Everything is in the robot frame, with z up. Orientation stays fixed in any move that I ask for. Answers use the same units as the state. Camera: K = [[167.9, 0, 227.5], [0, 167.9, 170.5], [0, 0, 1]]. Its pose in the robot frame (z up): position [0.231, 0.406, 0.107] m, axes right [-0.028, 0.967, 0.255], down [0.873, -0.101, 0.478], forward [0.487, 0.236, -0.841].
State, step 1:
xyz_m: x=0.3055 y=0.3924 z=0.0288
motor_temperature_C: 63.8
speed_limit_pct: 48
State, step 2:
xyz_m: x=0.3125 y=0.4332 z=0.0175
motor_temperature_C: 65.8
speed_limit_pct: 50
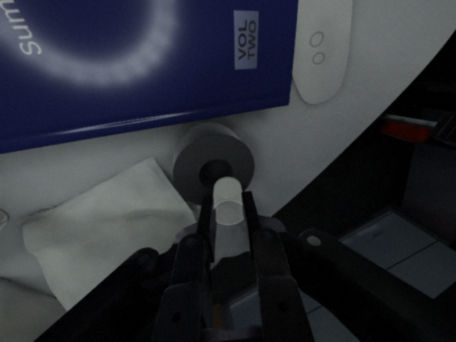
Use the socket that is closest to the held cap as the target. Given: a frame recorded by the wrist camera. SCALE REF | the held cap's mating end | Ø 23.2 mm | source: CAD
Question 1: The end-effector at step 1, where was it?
x=0.3055 y=0.3924 z=0.0288
